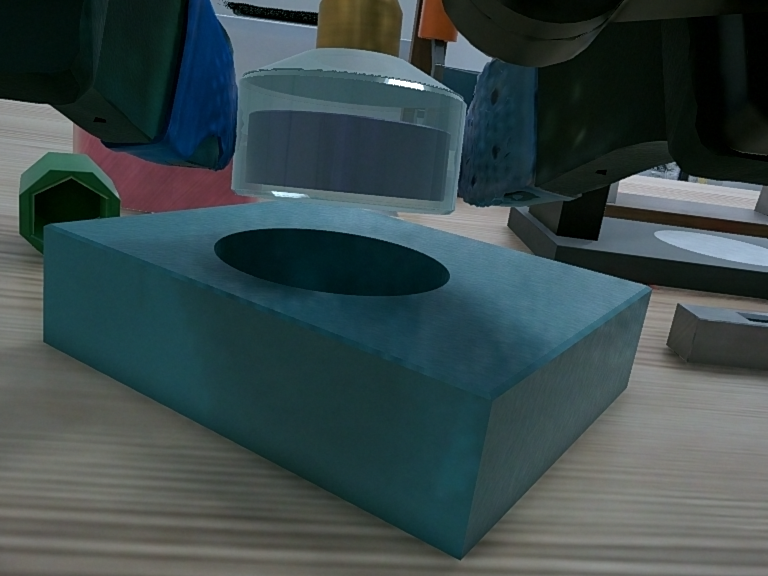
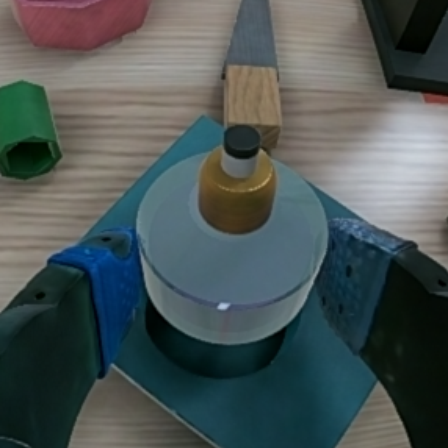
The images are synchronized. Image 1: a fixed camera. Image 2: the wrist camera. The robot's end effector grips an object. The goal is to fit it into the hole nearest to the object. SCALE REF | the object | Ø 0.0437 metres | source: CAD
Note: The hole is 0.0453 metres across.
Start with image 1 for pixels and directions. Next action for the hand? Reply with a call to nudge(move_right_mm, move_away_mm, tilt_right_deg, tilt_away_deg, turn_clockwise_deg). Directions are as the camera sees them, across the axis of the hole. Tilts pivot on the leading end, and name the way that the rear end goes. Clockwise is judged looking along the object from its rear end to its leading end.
nudge(-0.6, -5.5, 2, -9, 0)
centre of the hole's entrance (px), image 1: (333, 257)
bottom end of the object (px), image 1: (343, 204)
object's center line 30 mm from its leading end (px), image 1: (357, 47)
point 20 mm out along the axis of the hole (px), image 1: (346, 154)
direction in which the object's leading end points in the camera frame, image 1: [-0.10, 0.99, 0.13]
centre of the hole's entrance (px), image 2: (222, 297)
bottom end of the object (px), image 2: (227, 267)
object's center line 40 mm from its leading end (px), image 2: (239, 165)
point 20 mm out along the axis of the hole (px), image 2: (229, 273)
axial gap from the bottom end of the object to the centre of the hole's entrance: 10 mm
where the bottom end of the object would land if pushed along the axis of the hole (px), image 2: (224, 279)
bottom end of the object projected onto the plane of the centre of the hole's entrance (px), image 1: (338, 251)
